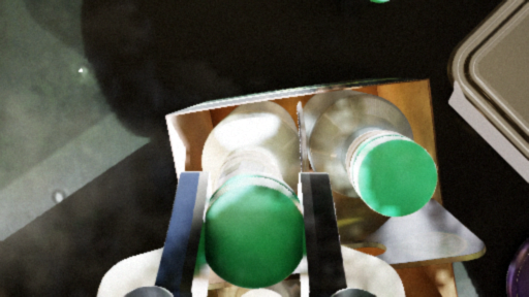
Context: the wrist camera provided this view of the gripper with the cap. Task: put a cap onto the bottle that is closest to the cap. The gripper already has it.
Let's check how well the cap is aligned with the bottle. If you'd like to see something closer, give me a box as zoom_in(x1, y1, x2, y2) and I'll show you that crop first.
zoom_in(160, 70, 360, 270)
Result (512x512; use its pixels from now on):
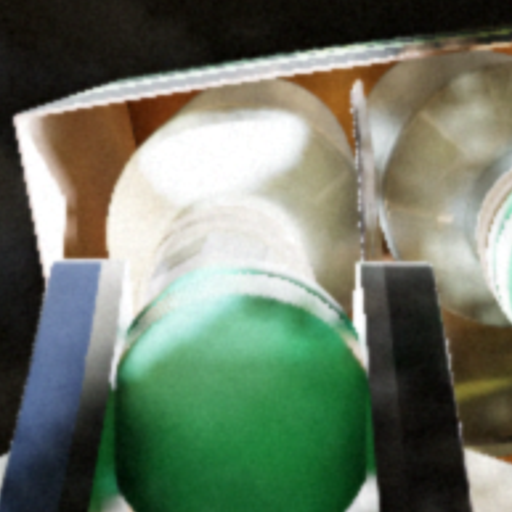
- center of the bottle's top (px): (217, 330)
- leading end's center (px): (242, 377)
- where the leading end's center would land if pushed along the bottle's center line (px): (252, 310)
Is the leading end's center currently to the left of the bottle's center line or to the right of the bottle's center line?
right
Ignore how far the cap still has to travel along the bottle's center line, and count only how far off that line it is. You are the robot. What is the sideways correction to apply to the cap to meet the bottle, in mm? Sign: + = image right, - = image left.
-4.5 mm
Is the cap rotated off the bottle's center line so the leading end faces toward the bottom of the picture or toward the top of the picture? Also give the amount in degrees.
down, 1°
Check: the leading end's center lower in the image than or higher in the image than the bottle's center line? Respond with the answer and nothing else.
higher
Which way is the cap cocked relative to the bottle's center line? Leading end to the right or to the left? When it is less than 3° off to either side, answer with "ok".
ok
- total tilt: 2°
